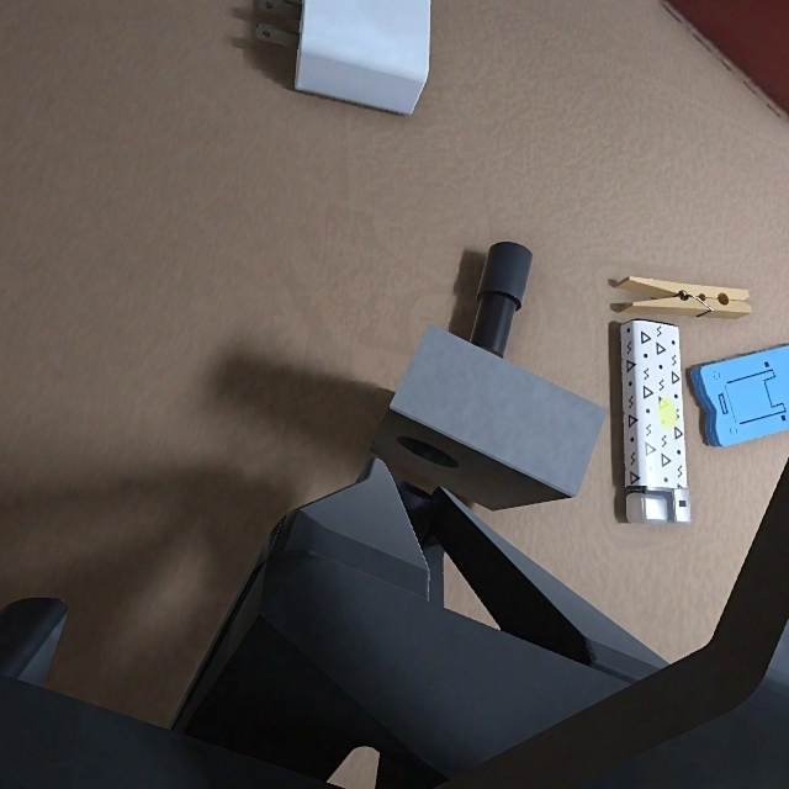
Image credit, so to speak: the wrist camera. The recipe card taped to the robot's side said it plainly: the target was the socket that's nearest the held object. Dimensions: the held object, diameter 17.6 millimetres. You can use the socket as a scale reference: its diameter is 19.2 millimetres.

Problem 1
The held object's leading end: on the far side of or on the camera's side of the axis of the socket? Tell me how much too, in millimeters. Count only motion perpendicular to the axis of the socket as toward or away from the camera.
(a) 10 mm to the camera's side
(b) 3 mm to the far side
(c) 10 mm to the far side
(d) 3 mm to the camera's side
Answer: a

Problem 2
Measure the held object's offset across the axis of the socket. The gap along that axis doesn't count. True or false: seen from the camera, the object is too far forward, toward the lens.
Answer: True

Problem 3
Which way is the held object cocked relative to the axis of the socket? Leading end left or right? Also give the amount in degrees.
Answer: 0°

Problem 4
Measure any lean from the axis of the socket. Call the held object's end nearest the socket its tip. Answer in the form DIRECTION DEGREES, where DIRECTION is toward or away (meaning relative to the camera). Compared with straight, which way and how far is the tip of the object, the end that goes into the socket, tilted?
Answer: toward 16
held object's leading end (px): [408, 487]
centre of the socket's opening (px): [427, 452]
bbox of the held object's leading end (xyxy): [377, 472, 439, 503]
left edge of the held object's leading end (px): [377, 472]
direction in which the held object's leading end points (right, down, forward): [0.42, -0.91, 0.02]

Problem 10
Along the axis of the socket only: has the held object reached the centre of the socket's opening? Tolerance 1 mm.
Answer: no
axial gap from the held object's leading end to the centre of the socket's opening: 13 mm
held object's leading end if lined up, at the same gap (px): [408, 493]
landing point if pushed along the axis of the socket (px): [428, 443]
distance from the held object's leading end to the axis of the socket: 10 mm
